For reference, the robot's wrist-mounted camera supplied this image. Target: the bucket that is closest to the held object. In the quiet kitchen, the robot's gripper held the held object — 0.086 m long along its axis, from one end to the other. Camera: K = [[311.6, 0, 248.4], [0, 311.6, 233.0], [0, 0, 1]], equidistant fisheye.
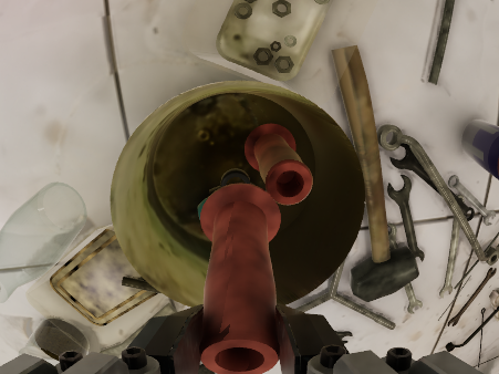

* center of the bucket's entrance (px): [239, 217]
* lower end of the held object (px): [240, 217]
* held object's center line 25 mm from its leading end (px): [240, 246]
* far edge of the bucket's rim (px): [249, 312]
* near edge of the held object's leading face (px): [236, 182]
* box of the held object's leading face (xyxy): [201, 182, 279, 247]
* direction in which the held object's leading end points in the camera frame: [-0.02, -0.60, 0.80]
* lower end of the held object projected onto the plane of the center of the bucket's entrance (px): [238, 201]
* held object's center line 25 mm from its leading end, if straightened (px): [243, 241]

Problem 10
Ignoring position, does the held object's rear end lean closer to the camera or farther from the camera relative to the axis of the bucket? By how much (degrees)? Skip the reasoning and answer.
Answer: 7° farther

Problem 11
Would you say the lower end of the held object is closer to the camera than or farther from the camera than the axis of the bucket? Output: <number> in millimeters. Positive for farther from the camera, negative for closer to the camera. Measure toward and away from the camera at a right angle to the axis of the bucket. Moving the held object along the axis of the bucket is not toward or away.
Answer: -11

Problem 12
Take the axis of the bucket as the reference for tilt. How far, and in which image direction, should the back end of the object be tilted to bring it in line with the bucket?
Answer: 4° to the right

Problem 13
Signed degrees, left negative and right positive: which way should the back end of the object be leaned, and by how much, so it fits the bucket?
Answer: +4°
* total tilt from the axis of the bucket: 8°
